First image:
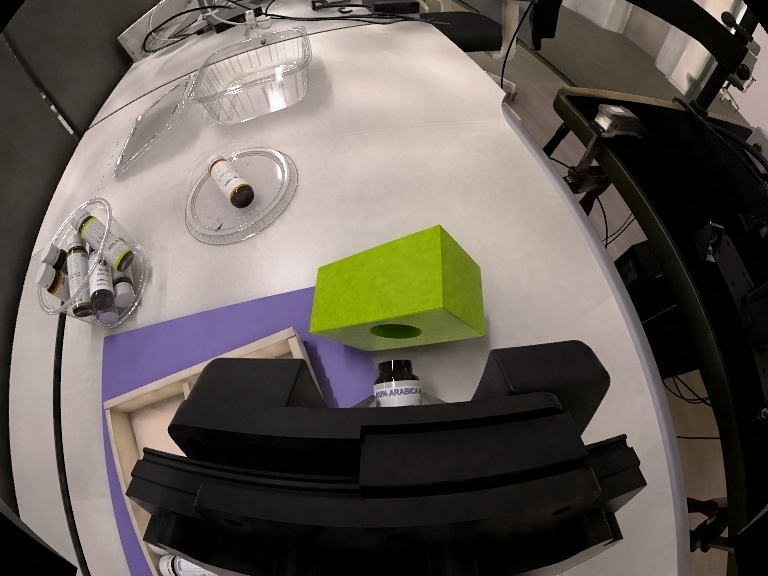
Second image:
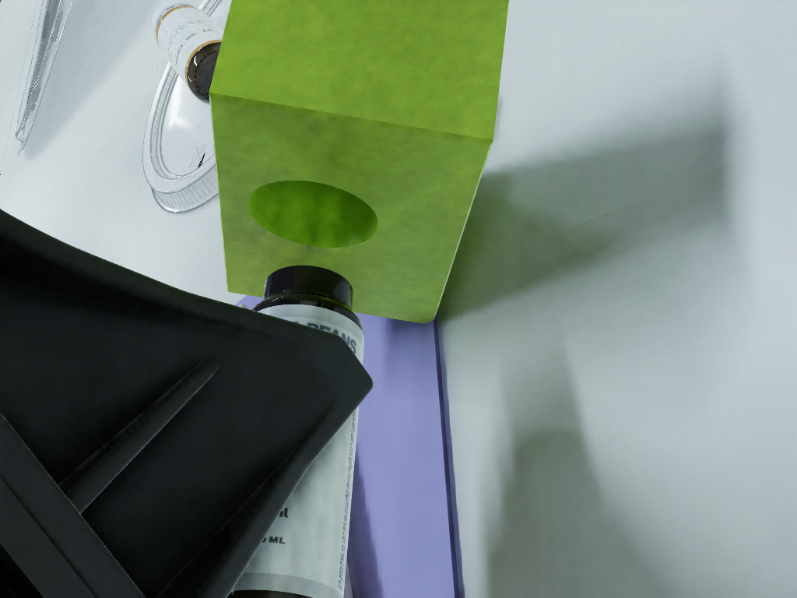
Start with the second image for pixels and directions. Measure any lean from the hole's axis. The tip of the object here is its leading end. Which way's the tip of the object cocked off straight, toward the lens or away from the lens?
Away
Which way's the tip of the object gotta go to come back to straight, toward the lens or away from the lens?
Toward
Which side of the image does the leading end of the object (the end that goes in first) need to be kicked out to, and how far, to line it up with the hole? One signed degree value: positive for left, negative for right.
-3°
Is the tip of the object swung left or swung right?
It's swung left.
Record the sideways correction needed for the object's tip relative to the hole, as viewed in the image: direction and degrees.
Right, 3°
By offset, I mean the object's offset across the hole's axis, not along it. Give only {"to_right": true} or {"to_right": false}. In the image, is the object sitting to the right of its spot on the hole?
{"to_right": true}
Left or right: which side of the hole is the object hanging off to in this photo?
right
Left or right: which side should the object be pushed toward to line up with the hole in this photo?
left
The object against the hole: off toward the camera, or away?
away
